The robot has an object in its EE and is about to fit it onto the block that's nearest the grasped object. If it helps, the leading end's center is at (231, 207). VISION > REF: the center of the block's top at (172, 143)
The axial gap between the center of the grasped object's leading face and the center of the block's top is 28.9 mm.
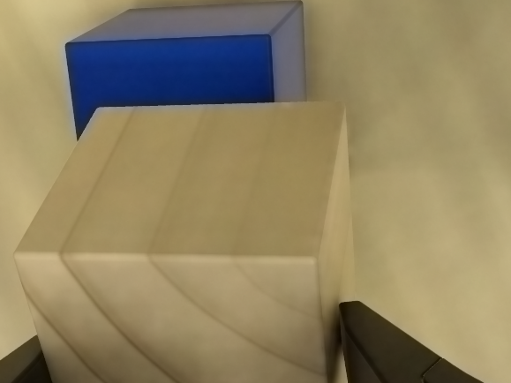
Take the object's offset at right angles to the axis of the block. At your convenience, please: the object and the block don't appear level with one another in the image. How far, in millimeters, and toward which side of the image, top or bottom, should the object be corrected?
Toward the top, 4 mm
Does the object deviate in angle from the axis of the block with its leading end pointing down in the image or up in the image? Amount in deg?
up, 14 degrees
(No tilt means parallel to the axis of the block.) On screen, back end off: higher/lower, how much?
Lower, 14°
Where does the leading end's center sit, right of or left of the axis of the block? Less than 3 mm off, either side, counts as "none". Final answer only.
right
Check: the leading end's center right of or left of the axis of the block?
right
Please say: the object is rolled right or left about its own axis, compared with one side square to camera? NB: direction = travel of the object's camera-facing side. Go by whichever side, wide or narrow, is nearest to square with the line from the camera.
left
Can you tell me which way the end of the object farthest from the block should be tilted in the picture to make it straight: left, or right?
Left
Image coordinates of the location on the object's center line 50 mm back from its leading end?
(180, 369)
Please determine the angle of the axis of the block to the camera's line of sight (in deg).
23 degrees
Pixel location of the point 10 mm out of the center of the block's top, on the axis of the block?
(161, 155)
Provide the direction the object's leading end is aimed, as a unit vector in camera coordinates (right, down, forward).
[0.23, -0.60, 0.77]
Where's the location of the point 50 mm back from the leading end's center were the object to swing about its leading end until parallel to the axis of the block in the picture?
(167, 309)
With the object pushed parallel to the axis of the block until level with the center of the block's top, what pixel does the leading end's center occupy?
(257, 165)
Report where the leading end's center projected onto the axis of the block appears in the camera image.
(137, 181)
